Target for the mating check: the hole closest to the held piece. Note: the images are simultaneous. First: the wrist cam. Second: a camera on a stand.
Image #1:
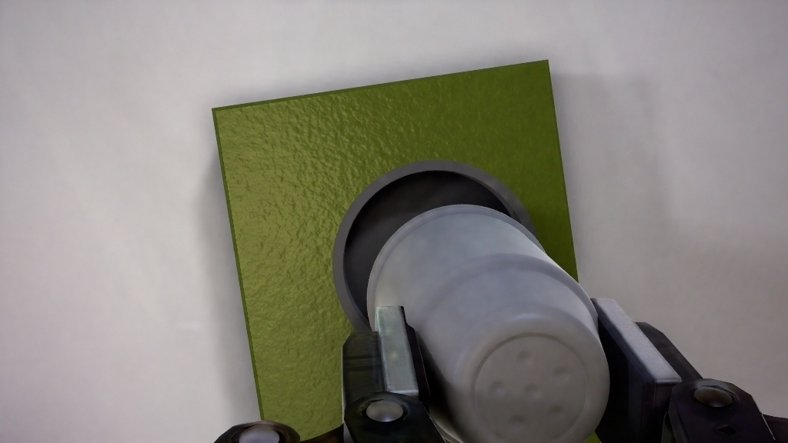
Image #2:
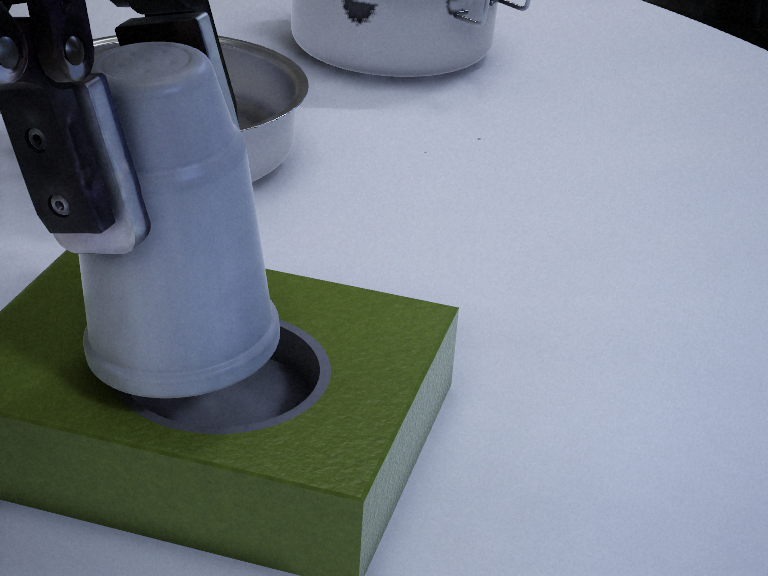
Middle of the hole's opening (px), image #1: (436, 264)
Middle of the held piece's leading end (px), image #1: (460, 296)
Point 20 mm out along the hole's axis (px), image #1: (444, 272)
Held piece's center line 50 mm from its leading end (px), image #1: (503, 355)
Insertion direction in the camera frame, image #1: [-0.03, -0.05, 1.00]
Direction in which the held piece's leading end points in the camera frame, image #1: [-0.08, -0.13, 0.99]
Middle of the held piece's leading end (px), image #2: (183, 343)
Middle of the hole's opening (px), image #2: (221, 367)
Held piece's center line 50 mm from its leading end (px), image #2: (157, 152)
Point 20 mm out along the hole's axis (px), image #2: (221, 296)
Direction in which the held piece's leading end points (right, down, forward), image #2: [0.04, 0.85, 0.52]
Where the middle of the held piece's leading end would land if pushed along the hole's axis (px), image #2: (184, 369)
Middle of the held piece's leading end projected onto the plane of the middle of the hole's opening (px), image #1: (456, 292)
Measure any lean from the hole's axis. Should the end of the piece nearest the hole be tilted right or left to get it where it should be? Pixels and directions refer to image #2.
left
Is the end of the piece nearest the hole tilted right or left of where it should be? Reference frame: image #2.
right
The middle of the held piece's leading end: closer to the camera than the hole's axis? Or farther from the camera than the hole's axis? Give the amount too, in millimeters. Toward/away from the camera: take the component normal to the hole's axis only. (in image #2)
Closer, 0.4 mm
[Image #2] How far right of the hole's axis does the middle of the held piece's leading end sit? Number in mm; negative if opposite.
-8.9
